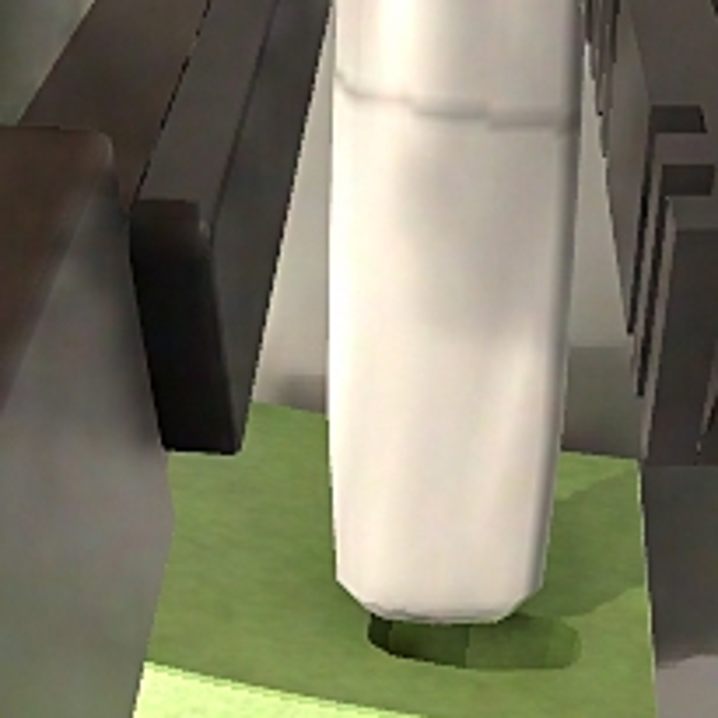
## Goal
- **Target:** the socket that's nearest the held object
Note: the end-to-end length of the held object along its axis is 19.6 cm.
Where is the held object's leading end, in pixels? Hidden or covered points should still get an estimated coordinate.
(438, 609)

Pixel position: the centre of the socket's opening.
(475, 637)

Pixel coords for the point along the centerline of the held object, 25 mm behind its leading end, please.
(447, 420)

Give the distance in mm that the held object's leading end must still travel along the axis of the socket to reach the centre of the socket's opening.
1.4 mm

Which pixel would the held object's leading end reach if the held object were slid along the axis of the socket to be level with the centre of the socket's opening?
(436, 620)

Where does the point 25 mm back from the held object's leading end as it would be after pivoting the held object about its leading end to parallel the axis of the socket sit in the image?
(471, 390)

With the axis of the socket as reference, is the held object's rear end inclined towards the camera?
yes

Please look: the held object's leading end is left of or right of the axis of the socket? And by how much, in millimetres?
4.0 mm left

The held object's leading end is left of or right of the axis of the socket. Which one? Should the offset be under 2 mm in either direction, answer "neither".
left

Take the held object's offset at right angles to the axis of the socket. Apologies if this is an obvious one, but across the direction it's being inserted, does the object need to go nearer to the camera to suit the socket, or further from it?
nearer

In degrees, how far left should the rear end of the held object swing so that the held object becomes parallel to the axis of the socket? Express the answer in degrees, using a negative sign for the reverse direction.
-4

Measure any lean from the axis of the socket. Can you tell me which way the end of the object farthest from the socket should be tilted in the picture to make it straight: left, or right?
Right
